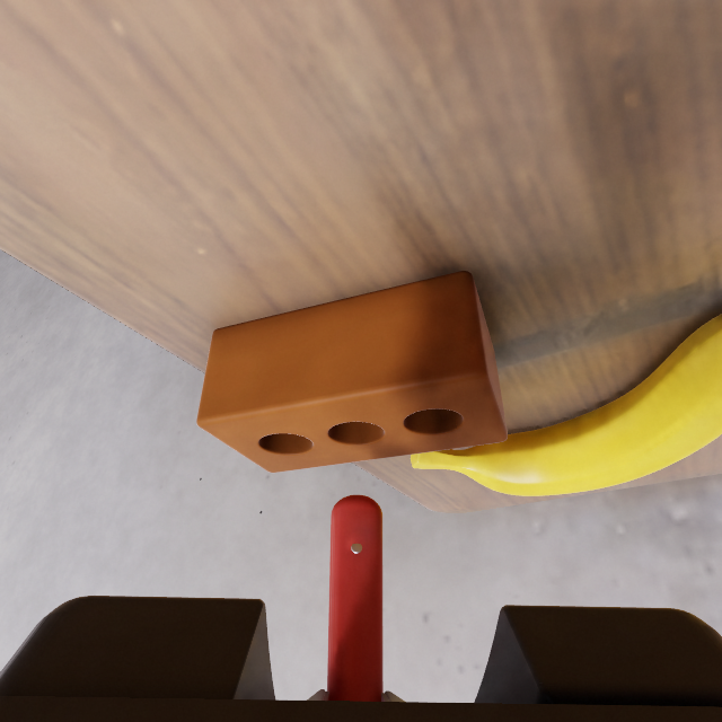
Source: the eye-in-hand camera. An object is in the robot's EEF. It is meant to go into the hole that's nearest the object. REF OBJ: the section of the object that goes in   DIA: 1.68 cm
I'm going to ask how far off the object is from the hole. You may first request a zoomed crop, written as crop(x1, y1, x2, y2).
crop(180, 352, 550, 722)
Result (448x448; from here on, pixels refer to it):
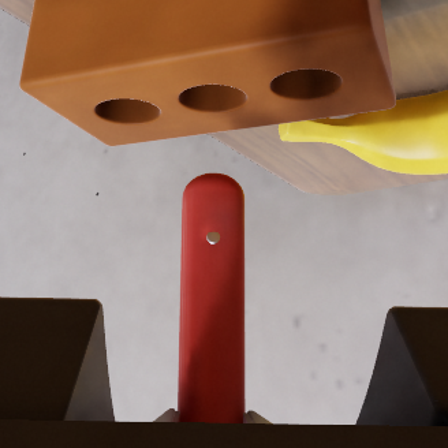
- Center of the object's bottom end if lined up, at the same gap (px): [213, 177]
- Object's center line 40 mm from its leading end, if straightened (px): [215, 342]
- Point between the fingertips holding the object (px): [207, 428]
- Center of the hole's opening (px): [212, 99]

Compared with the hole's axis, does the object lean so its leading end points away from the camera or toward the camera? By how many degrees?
Away, 5.8 degrees
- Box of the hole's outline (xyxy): [178, 84, 247, 112]
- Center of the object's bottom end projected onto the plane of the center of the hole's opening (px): [212, 99]
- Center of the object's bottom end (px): [213, 177]
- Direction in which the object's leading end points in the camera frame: [0.01, -0.79, 0.61]
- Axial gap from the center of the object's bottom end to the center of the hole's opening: 23.1 mm
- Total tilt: 5.9 degrees
